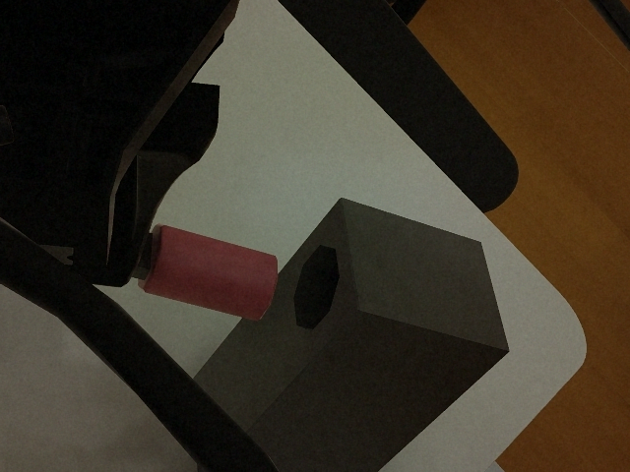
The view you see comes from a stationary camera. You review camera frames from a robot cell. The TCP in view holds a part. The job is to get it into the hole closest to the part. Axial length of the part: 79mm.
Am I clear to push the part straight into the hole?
No. Swing the part's rear end 7 degrees to the near side, pivoting on its leading end. Move the part 4 mm toward the top of the picture and 6 mm to the near side. Then push it straight in.
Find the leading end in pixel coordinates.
[265, 287]
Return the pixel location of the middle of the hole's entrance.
[315, 287]
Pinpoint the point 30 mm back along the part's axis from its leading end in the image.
[165, 261]
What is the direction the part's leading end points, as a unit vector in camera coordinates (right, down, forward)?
[0.91, 0.26, 0.33]
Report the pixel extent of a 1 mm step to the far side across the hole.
1.6
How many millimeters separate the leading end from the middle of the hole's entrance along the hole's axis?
12 mm
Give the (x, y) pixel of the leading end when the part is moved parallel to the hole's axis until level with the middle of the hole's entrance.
[302, 297]
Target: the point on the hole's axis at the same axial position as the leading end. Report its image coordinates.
[278, 277]
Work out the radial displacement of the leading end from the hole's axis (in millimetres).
7 mm
